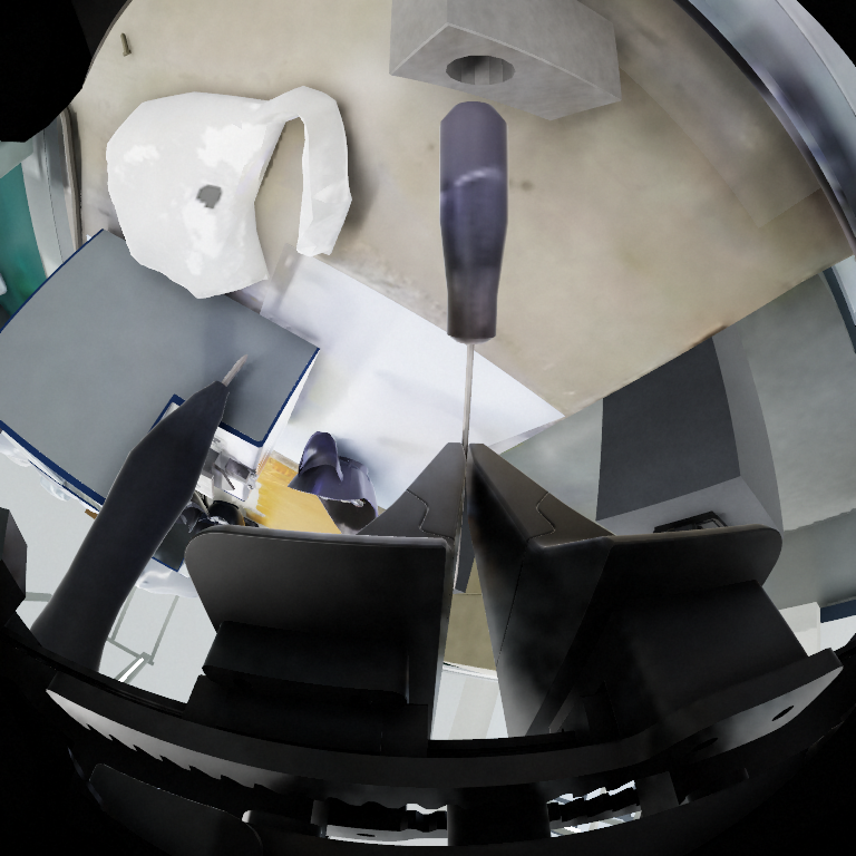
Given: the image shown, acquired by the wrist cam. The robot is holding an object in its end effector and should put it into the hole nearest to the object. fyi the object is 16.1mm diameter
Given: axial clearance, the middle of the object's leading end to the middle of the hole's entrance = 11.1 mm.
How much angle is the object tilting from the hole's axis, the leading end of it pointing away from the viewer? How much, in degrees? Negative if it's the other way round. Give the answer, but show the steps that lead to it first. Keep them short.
If it were straight, the object would be seen about 66° from end-on
It's seen about 68° from end-on
Its tail end leans 68 - 66 = 2° away from the viewer, so its leading end points toward the viewer
So: -2
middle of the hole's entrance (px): (480, 71)
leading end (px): (473, 108)
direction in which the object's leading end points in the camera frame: [0.01, -0.93, -0.37]
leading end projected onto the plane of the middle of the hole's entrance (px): (473, 70)
